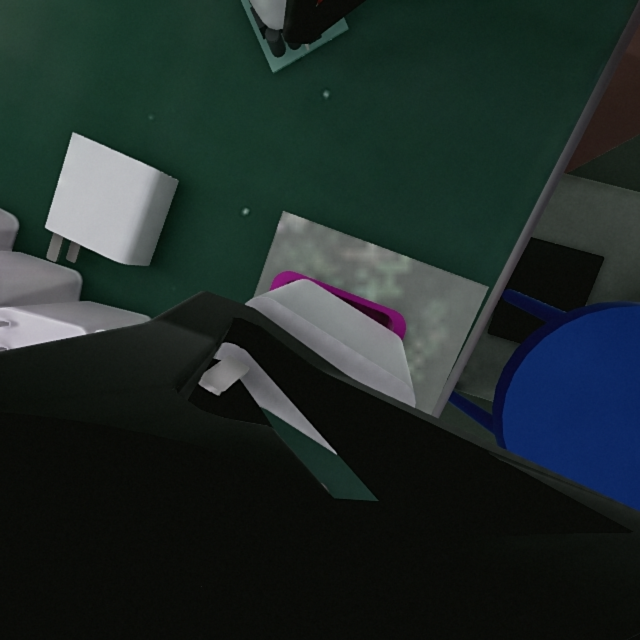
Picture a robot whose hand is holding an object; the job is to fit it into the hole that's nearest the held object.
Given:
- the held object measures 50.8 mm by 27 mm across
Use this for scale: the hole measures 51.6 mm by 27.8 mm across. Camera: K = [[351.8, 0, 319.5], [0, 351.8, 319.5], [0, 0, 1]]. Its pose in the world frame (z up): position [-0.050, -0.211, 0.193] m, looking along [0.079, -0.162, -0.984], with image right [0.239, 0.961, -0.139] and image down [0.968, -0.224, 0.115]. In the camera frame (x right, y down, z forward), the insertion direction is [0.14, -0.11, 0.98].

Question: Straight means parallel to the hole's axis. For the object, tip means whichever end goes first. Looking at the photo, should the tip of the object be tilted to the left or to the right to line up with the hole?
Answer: To the left.

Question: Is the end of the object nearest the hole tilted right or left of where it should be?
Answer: right

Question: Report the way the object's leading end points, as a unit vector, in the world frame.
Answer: [-0.08, 0.05, -1.00]

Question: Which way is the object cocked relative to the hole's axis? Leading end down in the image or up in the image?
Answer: up

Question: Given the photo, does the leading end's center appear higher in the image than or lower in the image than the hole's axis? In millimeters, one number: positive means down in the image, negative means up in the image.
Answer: 1.8

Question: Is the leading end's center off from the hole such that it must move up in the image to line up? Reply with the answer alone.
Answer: yes

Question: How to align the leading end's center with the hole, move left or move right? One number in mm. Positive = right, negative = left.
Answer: -3.7

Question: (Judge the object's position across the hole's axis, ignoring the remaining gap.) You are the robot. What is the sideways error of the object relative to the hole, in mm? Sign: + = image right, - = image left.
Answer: +3.7 mm

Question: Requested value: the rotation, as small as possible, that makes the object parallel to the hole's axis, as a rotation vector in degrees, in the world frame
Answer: [-3, -4, 0]

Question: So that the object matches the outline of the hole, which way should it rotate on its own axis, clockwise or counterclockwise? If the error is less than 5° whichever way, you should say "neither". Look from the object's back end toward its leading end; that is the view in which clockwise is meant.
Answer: counterclockwise

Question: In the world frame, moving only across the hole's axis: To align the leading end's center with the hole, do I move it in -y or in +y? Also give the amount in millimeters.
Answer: -y, 3.1 mm

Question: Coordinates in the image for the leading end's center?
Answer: (335, 335)

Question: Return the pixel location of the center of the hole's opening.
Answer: (330, 326)

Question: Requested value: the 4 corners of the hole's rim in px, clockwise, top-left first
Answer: (286, 275), (398, 318), (374, 377), (265, 333)

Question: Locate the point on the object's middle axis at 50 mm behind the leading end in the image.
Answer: (312, 382)

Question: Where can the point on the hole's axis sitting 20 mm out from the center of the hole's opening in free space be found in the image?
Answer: (324, 333)

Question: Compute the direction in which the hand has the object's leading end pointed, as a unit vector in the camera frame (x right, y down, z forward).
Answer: [0.16, -0.20, 0.97]

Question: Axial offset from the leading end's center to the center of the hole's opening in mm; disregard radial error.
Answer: Hard to tell when looking along the axis: about 11 to 27 mm. A side view would help.

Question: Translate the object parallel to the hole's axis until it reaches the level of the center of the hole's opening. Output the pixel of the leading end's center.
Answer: (338, 330)
